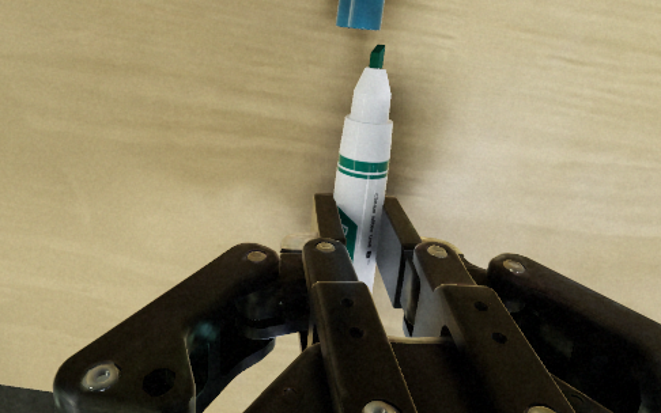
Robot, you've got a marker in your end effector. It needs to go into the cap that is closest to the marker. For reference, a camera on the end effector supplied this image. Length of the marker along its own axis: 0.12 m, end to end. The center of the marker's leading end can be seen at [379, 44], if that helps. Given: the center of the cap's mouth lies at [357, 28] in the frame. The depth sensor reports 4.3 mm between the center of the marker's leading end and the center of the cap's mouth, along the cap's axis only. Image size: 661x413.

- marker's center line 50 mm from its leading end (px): [360, 190]
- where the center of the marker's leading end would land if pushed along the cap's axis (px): [381, 30]
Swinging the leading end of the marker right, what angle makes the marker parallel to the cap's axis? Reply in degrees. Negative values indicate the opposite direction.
1
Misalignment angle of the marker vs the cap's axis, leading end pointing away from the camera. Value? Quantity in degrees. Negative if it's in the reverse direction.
-1
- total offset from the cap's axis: 0.0081 m
